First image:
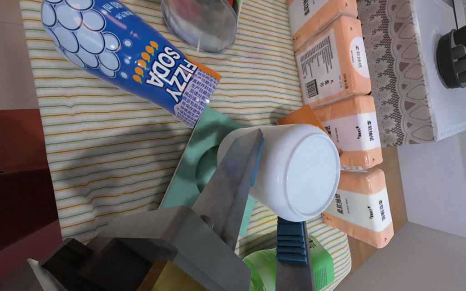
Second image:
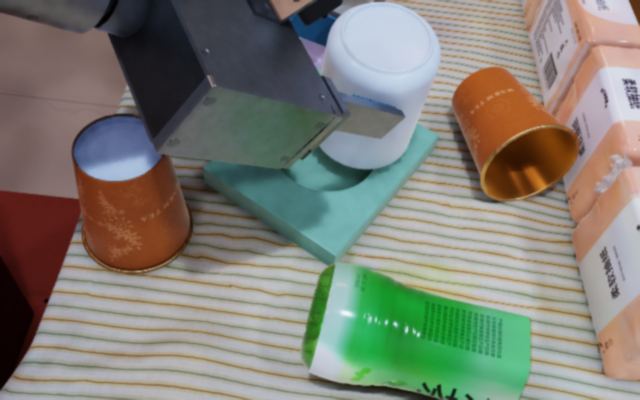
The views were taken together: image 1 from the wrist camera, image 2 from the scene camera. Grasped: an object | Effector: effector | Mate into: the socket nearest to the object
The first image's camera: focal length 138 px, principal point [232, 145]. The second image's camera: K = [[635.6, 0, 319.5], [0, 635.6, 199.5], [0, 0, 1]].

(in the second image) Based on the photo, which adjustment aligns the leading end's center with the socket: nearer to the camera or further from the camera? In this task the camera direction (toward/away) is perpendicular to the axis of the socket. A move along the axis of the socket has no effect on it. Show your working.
The second image: leading end at [361, 127], socket at [325, 150]
The first image: leading end at [243, 156], socket at [225, 173]
Let g be the gap along the axis, d the offset away from the second image's camera, and s the offset to the right in the second image
s ≈ 23.5 mm
In the second image it looks 20.9 mm out along the axis: 0.66 g + 0.75 d - 0.03 s = 20.9
In the first image it looks -27.7 mm across the axis (down is positive): -0.9 d - 0.44 s = -27.7
Solving: g = 10.8 mm, d = 19.3 mm
So: Nearer
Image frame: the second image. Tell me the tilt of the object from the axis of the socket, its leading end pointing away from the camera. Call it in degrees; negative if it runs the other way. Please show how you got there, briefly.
Leading end at [361, 127]
50 mm back along its center line: [373, 84]
If it were straight, that would be at [371, 77]
The difference has a component of 5.9 px nearer to the camera
At about 0.99 px/mm, that's 5.9 / 0.99 = 6.0 mm
Its back end leans asin(6.0 / 50) = 7° that way, so its leading end points further from the camera
So: +7
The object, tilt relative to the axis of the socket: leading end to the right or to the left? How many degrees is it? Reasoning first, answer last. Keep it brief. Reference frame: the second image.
Leading end at [361, 127]
50 mm back along its center line: [373, 84]
If it were straight, that would be at [371, 77]
The difference has a component of 2.9 px to the right
At about 1.46 px/mm, that's 2.9 / 1.46 = 2.0 mm
Its back end leans asin(2.0 / 50) = 2° that way, so its leading end points to the left
So: Left, 2°
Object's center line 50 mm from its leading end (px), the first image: [269, 163]
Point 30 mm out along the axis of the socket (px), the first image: [234, 176]
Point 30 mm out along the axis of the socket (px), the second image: [329, 122]
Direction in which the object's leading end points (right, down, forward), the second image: [-0.11, 0.49, 0.87]
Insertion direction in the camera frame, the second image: [-0.09, 0.59, 0.80]
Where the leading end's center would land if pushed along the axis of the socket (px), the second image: [359, 137]
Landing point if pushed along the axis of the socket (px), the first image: [240, 156]
